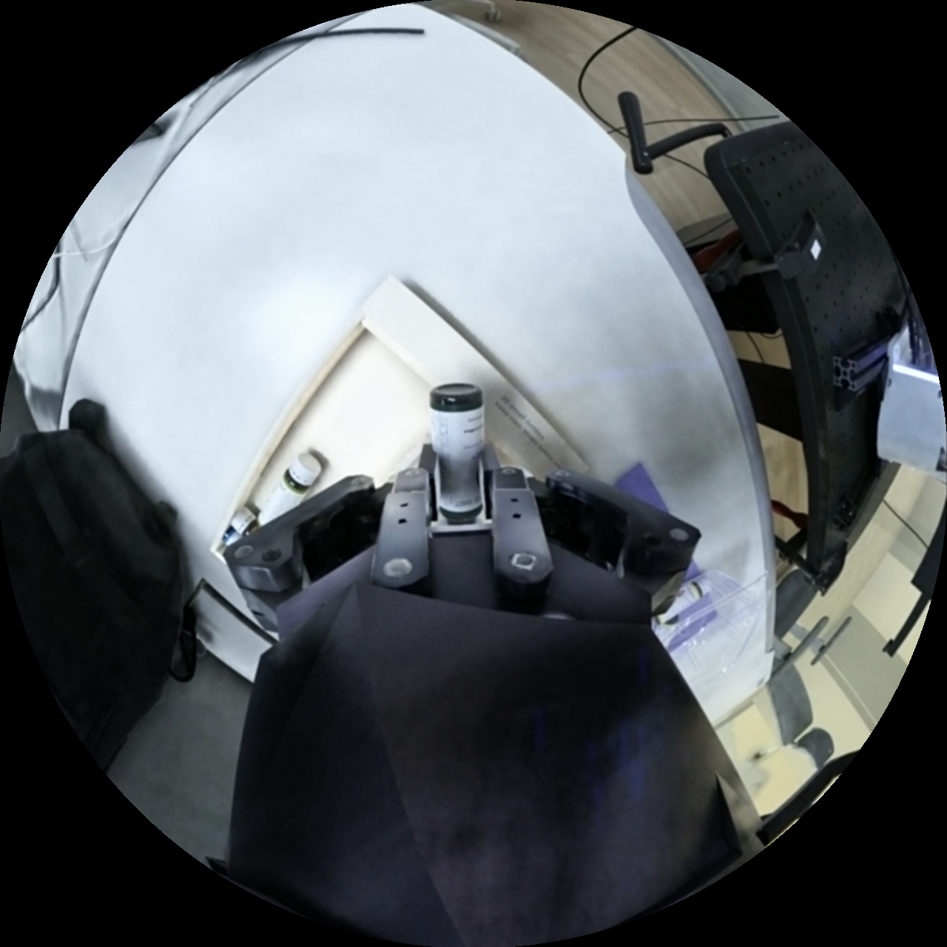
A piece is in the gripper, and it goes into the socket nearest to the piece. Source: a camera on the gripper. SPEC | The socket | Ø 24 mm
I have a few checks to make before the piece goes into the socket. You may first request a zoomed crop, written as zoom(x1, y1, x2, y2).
zoom(370, 400, 590, 620)
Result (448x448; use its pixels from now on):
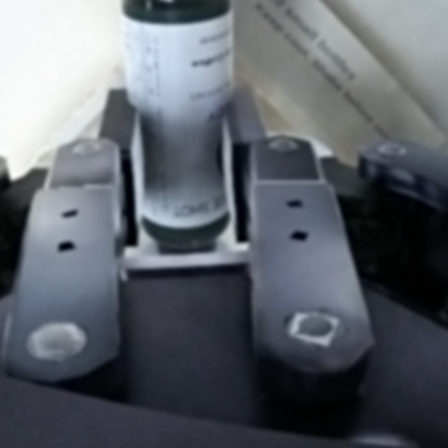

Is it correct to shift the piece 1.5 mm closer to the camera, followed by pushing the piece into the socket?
No. Tilt the piece's back end 7 degrees farther from the camera, pivoting on its leading end. Then make that move, and guide it straight in.
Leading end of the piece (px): (186, 243)
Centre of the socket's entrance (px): (186, 255)
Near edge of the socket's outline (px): (187, 281)
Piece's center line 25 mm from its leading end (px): (183, 160)
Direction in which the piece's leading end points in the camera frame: [0.02, 0.87, 0.49]
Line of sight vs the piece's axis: 52 degrees
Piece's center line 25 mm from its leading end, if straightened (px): (183, 154)
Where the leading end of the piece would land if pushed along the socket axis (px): (187, 252)
